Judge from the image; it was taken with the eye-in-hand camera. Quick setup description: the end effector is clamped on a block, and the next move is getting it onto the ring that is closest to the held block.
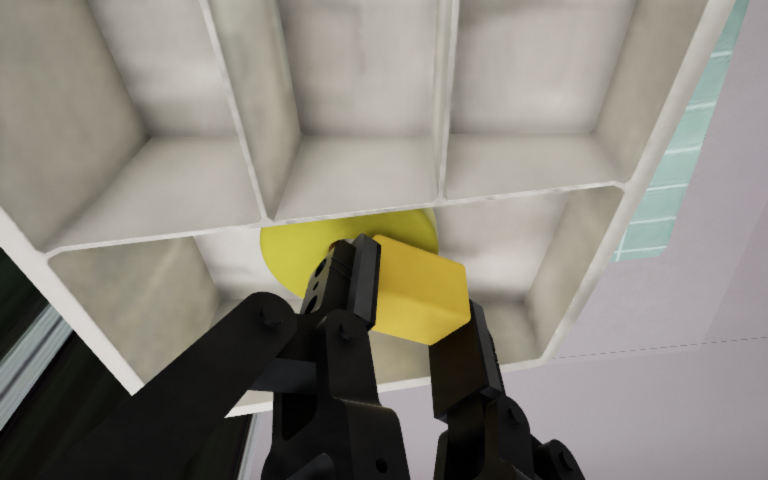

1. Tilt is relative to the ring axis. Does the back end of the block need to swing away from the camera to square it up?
No
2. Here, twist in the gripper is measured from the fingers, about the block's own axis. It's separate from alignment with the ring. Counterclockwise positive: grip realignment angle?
-6.8°
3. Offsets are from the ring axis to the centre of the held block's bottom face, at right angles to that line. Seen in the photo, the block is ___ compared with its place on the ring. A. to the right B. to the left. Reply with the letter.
A
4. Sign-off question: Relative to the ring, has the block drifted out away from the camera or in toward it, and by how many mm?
In toward the camera, 2.0 mm
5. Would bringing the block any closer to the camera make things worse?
Yes
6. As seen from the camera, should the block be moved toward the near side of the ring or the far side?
far
